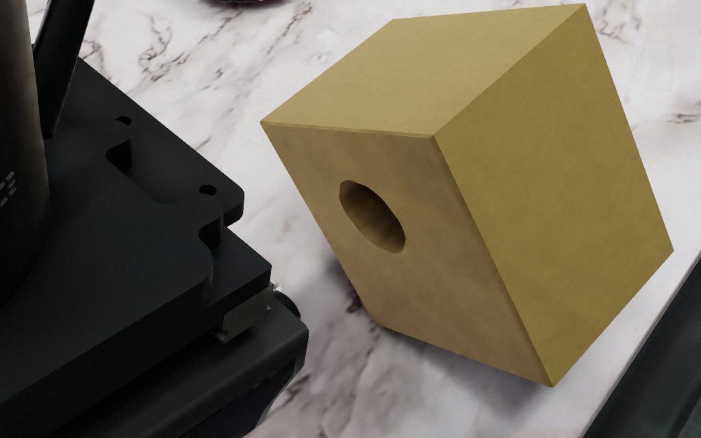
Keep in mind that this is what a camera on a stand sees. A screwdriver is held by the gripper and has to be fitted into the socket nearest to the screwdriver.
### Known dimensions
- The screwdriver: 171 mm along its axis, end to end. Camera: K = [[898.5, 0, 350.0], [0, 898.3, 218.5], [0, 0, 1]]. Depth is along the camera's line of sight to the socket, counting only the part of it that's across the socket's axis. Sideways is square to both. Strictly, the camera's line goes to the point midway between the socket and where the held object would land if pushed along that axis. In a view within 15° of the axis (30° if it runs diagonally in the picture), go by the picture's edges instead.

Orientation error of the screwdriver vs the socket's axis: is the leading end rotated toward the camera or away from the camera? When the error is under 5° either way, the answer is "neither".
neither
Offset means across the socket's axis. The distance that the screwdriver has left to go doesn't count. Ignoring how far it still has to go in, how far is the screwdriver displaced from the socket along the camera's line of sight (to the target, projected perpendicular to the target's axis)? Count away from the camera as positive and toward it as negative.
+2.5 mm
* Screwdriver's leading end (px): (290, 302)
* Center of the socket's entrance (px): (371, 217)
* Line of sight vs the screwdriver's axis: 73.5°
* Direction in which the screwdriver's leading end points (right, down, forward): [0.69, -0.62, 0.39]
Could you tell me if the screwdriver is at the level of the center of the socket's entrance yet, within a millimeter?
No
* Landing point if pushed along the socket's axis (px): (374, 226)
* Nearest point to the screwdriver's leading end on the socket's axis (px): (286, 293)
